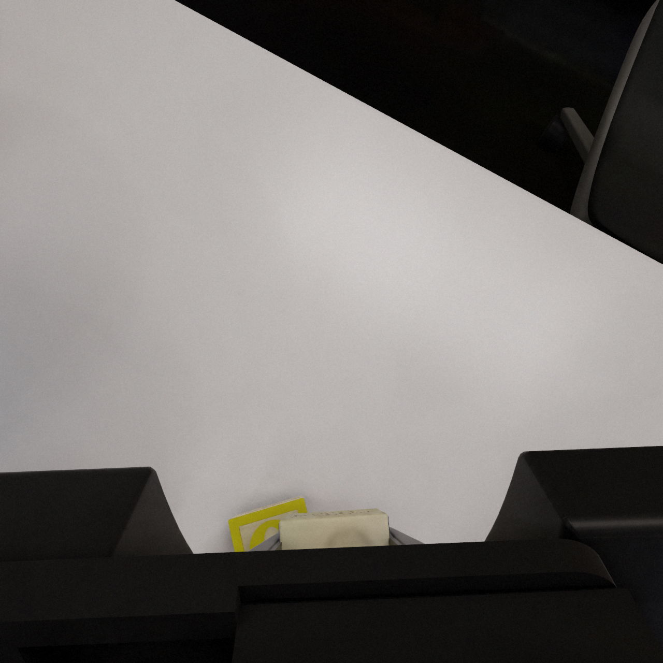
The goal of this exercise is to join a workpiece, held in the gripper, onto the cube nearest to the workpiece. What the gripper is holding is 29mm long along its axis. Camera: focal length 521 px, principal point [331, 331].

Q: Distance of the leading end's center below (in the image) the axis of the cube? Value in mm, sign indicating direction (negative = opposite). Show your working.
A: Leading end at [335, 560], cube at [275, 548]
Gap along the axis ≈ 33.7 mm
Pushed straight on, it lands at [328, 546]
Its miss has a component of 1.7 px toward the top of the picture
Scale that way ≈ 2.91 px/mm
Offset = 1.7 / 2.91 = 0.6 mm
Answer: -0.6
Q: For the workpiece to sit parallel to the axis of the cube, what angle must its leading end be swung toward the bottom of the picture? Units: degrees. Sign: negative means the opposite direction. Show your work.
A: Leading end at [335, 560]
10 mm back along its center line: [336, 565]
If it were straight, that would be at [338, 565]
The difference has a component of 0.3 px toward the top of the picture
At about 3.74 px/mm, that's 0.3 / 3.74 = 0.1 mm
Its rear end leans asin(0.1 / 10) = 1° that way, so its leading end points toward the bottom of the picture
Answer: -1
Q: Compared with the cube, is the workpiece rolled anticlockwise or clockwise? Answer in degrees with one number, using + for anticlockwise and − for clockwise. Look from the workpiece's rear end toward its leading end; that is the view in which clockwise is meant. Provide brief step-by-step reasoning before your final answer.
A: Across its leading end, its midline runs from [288, 563] to [382, 557]
Matched to the cube, that would run from [290, 574] to [380, 546]
So it's rolled about 12° clockwise
Answer: -12
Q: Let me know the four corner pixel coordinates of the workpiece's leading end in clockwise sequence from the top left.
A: [287, 513], [378, 508], [386, 609], [290, 615]
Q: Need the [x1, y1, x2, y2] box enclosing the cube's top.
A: [227, 497, 324, 603]
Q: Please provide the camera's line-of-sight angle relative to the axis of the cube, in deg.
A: 7 degrees
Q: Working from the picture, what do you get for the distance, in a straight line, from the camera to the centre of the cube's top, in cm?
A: 20.9 cm
